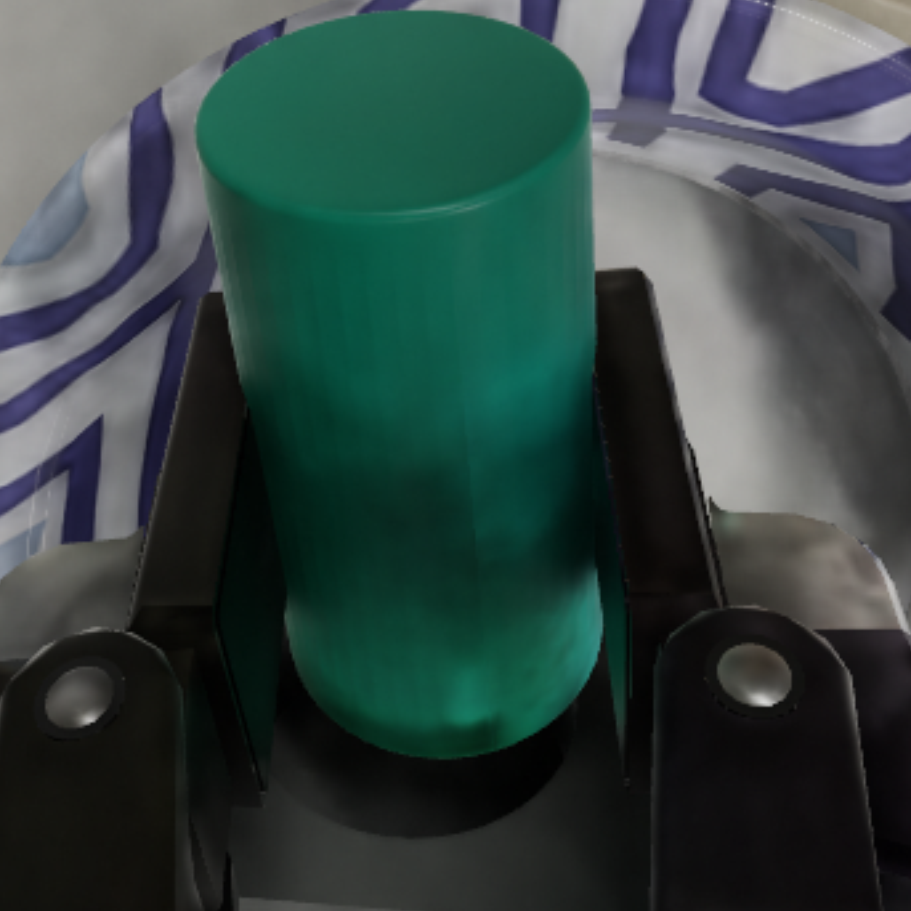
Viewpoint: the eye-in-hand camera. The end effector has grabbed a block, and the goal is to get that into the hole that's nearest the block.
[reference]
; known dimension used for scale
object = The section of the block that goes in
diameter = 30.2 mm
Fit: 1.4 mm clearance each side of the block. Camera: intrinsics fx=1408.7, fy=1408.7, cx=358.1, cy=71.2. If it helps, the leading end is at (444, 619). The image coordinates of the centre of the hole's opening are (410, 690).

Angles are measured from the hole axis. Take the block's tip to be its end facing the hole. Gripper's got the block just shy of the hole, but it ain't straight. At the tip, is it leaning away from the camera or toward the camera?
Away
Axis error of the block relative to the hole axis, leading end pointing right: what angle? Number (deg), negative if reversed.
4
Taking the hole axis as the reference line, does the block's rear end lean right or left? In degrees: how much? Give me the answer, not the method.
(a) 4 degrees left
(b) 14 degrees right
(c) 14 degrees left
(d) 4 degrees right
a
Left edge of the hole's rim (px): (246, 685)
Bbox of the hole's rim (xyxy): [245, 570, 576, 838]
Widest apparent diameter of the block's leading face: 313 px
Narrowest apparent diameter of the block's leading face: 260 px
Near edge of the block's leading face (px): (446, 763)
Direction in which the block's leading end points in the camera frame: [0.09, 0.86, 0.50]
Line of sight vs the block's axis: 39 degrees
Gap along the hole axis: 9.6 mm
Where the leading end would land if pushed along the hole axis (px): (443, 691)
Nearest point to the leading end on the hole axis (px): (410, 617)
